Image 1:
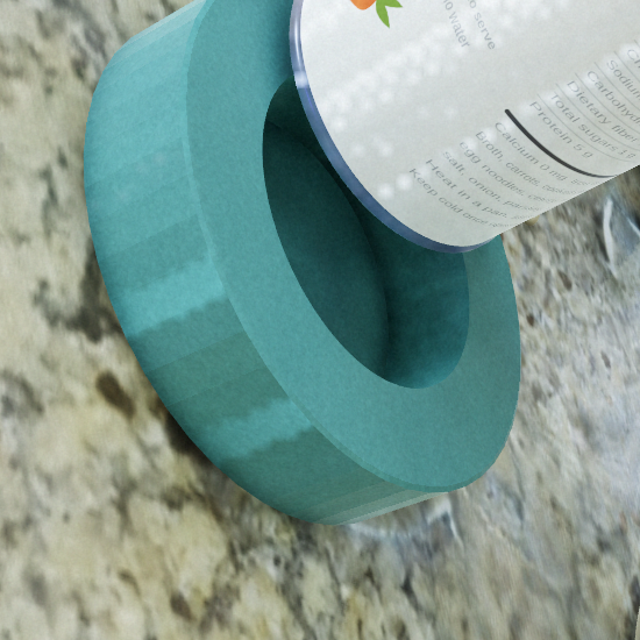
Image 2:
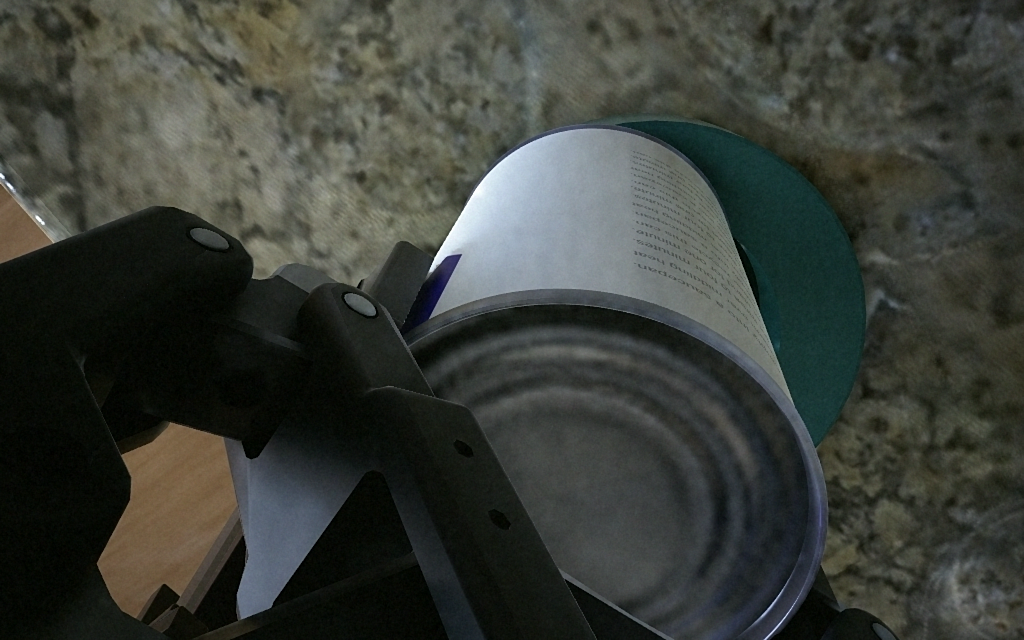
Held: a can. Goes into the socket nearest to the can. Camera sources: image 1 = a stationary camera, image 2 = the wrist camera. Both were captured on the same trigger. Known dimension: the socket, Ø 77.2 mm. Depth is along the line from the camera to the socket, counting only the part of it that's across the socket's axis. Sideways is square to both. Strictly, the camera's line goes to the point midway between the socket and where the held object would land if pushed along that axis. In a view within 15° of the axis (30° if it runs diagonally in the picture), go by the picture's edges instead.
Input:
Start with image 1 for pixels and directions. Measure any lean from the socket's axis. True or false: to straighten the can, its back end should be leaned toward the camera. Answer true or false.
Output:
false
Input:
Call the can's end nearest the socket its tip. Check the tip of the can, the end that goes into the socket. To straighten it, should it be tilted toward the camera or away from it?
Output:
Toward the camera
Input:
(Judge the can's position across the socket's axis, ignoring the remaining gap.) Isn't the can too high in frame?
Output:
Yes
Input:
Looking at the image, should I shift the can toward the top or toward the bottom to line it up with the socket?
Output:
Shift it toward the bottom of the image.
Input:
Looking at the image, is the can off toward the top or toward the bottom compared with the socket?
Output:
It's off toward the top of the image.
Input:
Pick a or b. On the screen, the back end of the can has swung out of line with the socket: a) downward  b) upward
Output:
b
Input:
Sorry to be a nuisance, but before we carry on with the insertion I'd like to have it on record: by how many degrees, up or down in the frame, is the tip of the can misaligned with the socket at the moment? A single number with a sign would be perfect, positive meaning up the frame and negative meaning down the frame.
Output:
-3°
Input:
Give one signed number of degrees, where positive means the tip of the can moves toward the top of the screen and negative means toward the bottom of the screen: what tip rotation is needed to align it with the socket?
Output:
3
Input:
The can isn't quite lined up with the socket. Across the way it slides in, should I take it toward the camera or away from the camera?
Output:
toward
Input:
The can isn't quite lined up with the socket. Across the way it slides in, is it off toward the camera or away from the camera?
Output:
away
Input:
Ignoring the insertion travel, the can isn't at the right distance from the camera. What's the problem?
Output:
It's too far from the camera.
